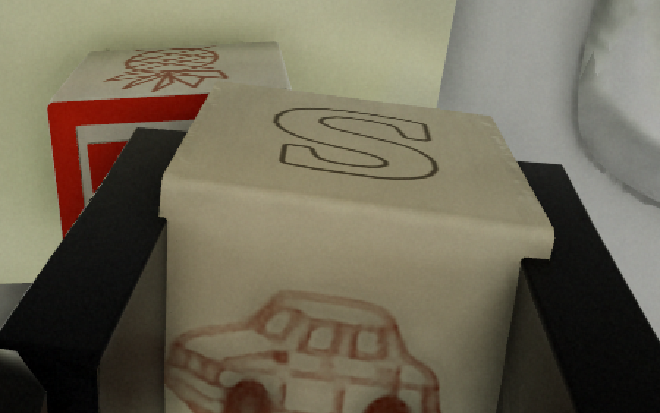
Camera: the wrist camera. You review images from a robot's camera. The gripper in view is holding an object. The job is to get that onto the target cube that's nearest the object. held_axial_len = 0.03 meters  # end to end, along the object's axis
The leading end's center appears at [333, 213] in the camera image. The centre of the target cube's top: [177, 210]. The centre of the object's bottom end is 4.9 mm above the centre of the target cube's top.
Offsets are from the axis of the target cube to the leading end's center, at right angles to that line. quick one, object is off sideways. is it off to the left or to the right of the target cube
to the right
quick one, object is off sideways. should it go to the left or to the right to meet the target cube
to the left
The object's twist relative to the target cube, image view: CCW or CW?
CW
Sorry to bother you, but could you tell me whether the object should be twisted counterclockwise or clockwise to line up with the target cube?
Counterclockwise
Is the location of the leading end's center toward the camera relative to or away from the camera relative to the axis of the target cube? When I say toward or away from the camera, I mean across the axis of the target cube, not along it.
Toward
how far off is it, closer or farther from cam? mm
closer, 0.9 mm
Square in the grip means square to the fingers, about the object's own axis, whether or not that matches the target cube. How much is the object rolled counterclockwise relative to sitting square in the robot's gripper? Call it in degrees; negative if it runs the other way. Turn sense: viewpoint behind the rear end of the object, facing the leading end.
-3
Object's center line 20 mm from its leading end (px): [330, 303]
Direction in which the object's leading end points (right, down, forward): [0.13, -0.33, 0.94]
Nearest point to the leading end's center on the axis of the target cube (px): [174, 228]
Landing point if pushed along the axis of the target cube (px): [329, 196]
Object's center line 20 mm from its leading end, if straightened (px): [358, 302]
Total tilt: 7°
